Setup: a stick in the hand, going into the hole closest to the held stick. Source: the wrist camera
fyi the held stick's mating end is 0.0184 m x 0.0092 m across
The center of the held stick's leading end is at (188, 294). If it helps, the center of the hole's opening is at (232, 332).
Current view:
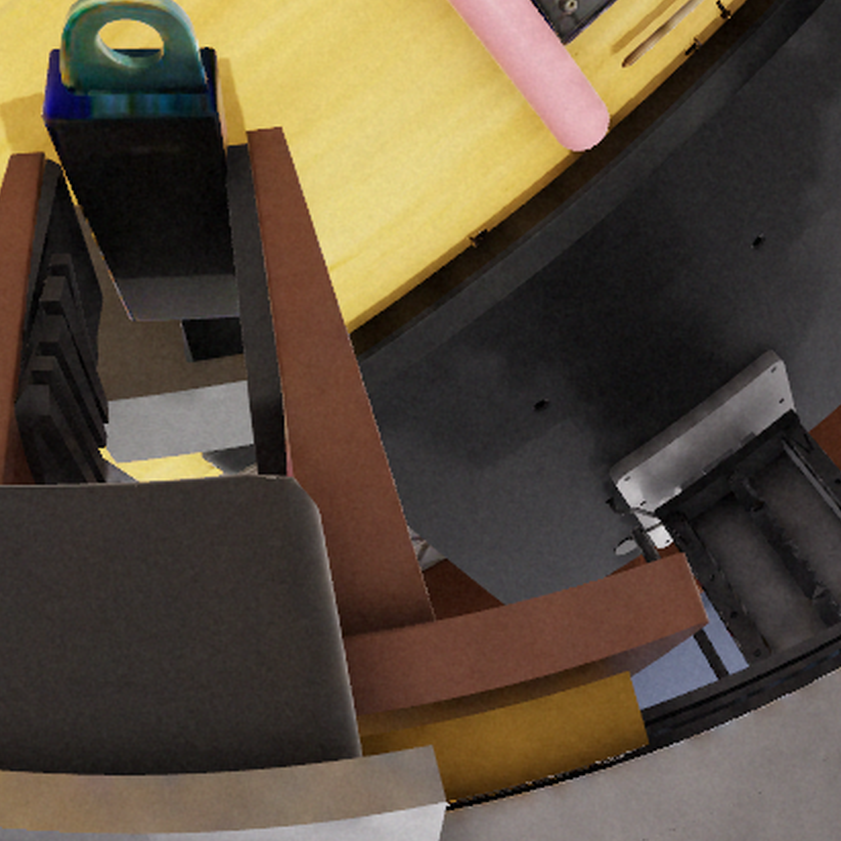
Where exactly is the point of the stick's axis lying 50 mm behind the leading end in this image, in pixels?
(142, 102)
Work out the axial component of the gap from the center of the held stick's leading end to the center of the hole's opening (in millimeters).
30 mm
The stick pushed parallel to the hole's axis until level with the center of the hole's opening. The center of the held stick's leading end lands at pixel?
(209, 370)
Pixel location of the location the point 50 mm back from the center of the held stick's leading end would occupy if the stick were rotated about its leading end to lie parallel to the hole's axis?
(130, 77)
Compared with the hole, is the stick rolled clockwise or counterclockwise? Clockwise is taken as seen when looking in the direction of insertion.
clockwise
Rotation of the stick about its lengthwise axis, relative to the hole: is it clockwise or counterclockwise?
clockwise
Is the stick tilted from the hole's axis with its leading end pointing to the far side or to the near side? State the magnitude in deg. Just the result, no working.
far side, 5°
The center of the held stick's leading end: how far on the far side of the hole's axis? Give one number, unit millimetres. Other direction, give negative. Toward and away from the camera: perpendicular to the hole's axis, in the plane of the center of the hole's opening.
-7
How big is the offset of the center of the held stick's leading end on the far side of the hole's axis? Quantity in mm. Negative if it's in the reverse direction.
-7
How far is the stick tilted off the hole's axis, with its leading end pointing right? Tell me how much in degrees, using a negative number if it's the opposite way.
-1
